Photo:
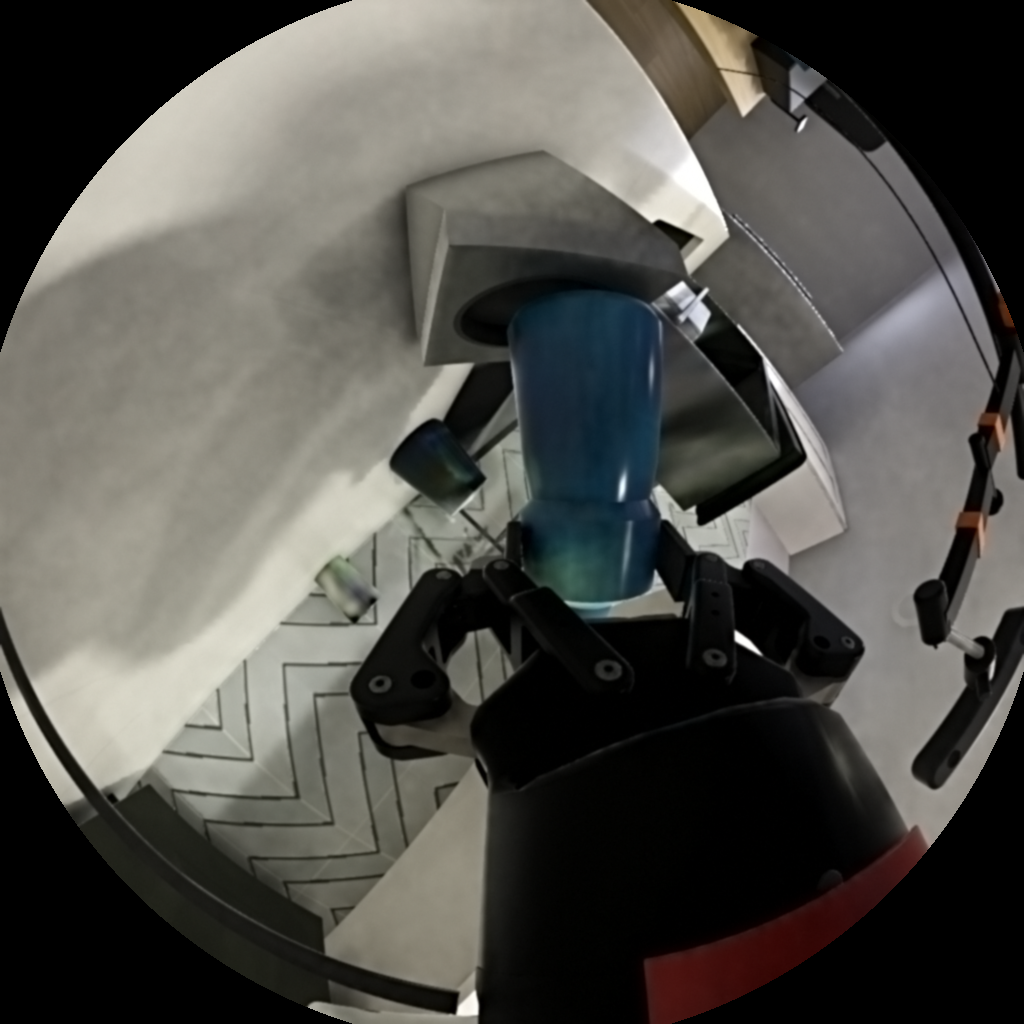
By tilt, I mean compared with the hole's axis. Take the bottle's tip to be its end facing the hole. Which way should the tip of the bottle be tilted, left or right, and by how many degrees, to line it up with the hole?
Left, 8 degrees

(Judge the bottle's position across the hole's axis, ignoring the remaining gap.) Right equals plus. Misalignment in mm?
22.1 mm
